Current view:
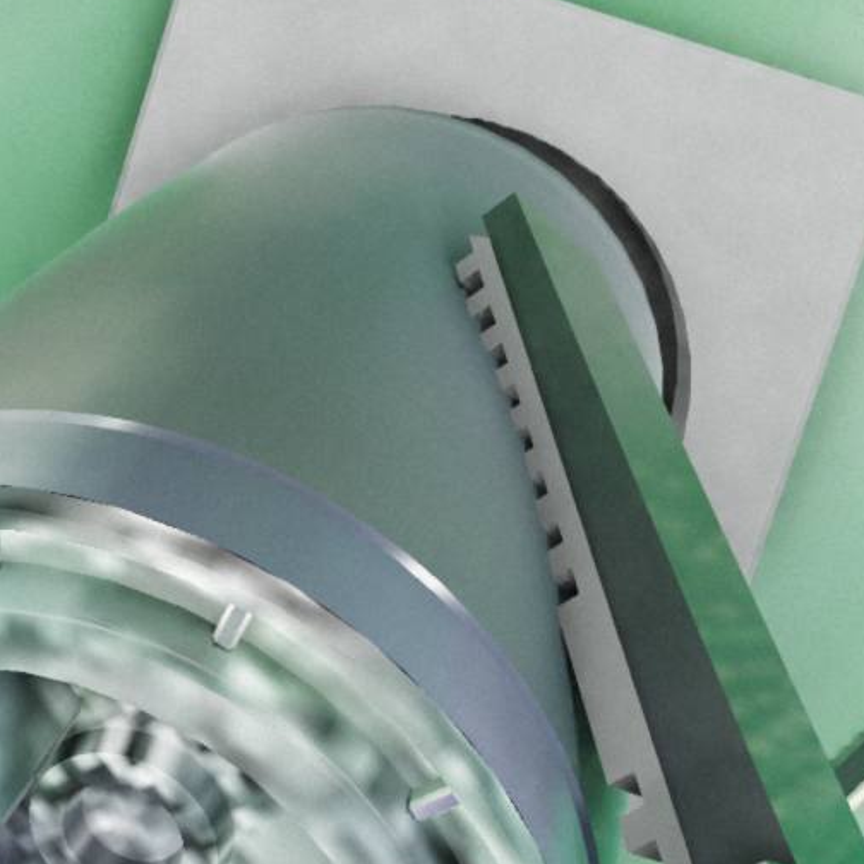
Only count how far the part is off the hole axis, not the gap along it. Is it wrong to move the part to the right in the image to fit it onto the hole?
No
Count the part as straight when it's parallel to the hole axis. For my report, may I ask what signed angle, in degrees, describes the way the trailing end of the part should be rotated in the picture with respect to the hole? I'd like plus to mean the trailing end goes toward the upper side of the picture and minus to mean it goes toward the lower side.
+14.4°
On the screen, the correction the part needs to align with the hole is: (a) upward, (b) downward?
(b) downward
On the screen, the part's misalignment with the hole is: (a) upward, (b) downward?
(a) upward
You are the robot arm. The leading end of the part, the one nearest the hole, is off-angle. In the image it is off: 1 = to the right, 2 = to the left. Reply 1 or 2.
1
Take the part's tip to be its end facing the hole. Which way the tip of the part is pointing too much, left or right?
It points too much to the right.
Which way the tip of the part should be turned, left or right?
It should be turned to the left.
